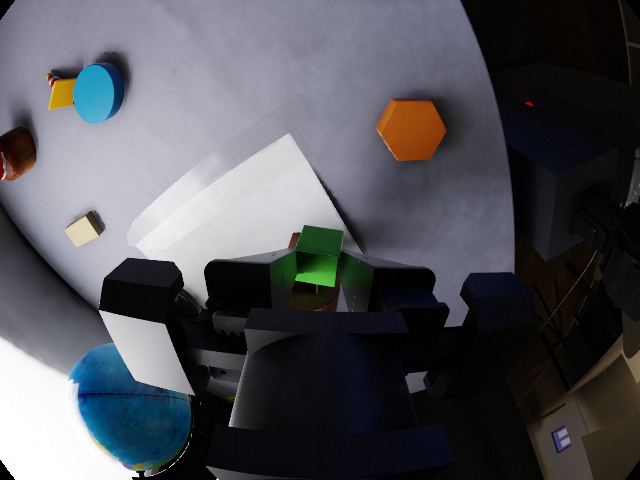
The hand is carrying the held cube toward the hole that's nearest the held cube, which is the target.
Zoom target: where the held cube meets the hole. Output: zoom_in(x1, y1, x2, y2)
zoom_in(240, 200, 390, 350)
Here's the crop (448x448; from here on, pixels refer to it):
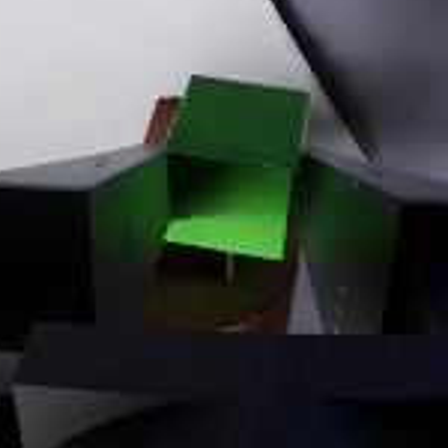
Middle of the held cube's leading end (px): (233, 209)
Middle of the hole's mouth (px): (171, 232)
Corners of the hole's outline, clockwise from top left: (116, 191), (230, 194), (232, 278), (105, 275)
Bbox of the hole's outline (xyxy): [105, 191, 232, 278]
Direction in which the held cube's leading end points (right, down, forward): [-0.05, 0.77, 0.63]
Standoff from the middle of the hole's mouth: 12.4 mm
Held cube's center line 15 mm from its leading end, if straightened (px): (236, 159)
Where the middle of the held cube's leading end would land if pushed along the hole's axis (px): (231, 246)

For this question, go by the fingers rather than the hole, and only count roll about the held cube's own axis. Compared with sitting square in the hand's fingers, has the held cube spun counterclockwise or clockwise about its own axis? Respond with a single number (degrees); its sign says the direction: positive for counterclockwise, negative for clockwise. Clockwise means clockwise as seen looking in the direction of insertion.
-9.9

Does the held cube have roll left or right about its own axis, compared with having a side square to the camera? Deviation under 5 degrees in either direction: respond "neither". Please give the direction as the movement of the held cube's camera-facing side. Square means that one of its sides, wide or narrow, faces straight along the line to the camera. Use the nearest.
Left

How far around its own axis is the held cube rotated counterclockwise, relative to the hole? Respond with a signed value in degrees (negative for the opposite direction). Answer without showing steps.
-11.4

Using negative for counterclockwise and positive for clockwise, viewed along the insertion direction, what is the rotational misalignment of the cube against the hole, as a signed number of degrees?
+11.4°

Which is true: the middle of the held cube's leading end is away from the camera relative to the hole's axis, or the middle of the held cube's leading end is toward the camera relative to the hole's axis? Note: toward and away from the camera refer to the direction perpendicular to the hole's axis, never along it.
Toward

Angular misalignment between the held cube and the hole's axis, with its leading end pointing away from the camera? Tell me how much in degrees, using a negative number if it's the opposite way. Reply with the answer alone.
2.3
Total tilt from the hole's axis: 2.3 degrees
